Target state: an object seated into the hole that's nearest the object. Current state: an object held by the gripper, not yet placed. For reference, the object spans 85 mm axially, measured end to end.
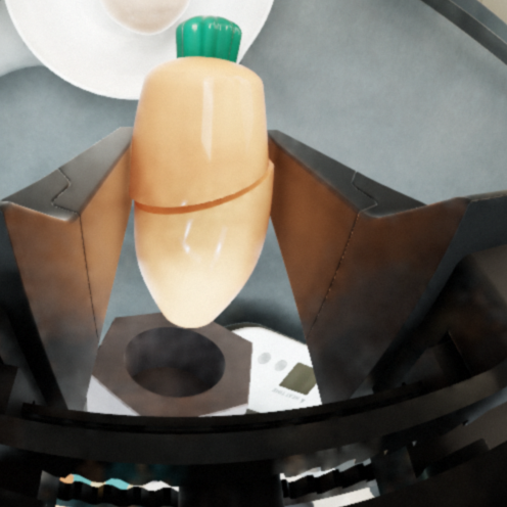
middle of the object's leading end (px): (187, 324)
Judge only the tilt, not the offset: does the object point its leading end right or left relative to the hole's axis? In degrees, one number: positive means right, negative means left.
+2
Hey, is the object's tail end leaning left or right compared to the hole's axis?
left
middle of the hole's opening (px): (174, 359)
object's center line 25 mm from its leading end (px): (196, 244)
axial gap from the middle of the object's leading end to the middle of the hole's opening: 34.4 mm
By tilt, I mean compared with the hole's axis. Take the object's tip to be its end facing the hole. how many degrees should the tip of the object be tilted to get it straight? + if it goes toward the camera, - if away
-12°
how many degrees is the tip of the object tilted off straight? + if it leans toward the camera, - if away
+12°
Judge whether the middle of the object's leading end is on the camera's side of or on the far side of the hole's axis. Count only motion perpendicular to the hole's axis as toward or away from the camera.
camera's side
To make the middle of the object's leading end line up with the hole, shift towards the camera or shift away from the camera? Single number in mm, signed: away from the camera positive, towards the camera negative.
+17.2
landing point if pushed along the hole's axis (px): (175, 394)
